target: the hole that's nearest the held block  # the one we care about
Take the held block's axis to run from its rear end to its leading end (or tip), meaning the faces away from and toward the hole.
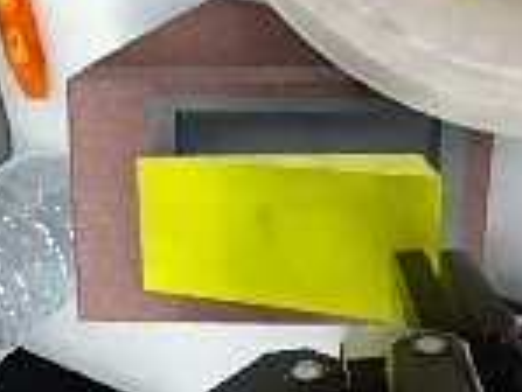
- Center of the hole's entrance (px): (308, 182)
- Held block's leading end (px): (279, 222)
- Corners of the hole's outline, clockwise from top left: (175, 110), (443, 115), (433, 250), (177, 247)
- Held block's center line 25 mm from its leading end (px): (283, 253)
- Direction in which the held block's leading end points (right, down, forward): [0.00, -0.25, 0.97]

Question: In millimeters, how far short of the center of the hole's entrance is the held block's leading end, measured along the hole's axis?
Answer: Can't tell exactly from this far: roughly 12 to 35 mm. A closer look would help.
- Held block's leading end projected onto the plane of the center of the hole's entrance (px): (276, 184)
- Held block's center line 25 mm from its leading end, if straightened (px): (283, 262)

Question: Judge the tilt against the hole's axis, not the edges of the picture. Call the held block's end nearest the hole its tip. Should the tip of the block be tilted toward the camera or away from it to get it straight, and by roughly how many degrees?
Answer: Toward the camera, 4°

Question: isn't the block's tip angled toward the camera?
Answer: no

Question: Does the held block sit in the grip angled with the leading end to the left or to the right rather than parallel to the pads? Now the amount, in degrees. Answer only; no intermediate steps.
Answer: Right, 1 deg

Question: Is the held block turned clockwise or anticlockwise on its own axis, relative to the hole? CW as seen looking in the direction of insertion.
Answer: Anticlockwise

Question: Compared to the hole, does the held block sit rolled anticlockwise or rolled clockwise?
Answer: Anticlockwise
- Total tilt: 4 deg
